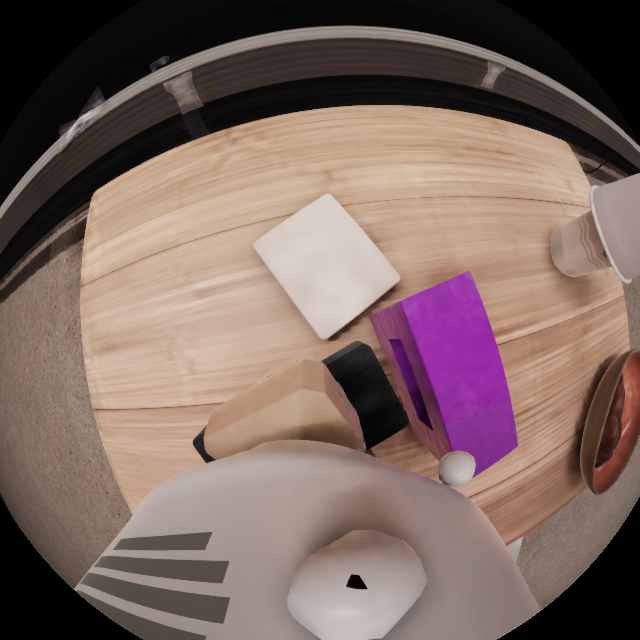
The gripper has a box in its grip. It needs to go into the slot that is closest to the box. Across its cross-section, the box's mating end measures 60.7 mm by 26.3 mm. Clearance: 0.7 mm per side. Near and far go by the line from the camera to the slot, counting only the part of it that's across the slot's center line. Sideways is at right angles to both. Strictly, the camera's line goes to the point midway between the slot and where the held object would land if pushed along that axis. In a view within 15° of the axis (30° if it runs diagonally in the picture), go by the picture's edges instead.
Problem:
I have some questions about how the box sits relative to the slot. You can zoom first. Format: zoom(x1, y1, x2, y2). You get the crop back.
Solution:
zoom(260, 270, 480, 490)
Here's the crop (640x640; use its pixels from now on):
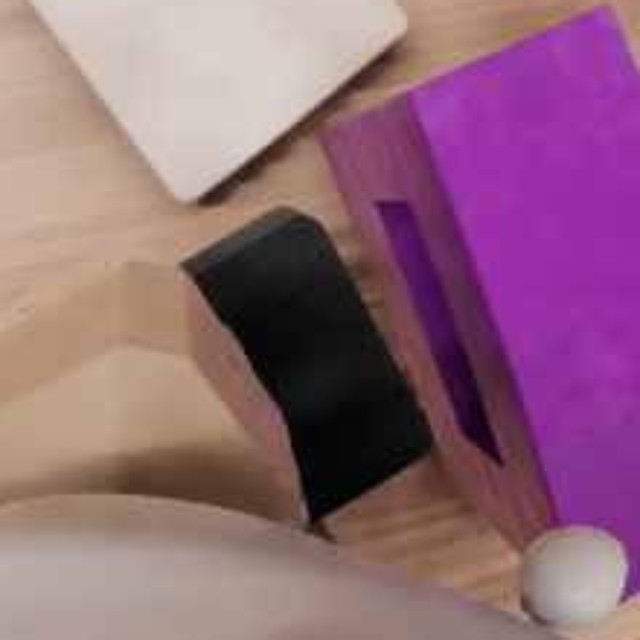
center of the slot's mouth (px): (440, 331)
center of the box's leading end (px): (366, 320)
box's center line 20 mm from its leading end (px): (287, 368)
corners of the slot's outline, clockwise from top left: (374, 200), (409, 201), (505, 470), (460, 432)
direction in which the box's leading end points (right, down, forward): [0.86, -0.50, 0.03]
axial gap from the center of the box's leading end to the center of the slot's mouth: 13.7 mm
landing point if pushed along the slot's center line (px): (421, 294)
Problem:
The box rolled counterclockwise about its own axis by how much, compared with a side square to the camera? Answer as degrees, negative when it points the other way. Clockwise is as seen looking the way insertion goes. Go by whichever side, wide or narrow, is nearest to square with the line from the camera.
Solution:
-21.6
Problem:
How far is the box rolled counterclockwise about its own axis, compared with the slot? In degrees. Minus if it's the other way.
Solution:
-5.9
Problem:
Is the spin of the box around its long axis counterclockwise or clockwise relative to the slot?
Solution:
clockwise
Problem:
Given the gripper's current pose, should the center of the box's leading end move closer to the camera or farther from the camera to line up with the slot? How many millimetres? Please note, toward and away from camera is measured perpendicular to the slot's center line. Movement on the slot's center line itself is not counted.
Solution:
Can't tell exactly from this view: probably between 5.0 mm closer and 7.0 mm farther. I'd look again from closer, or from another side.
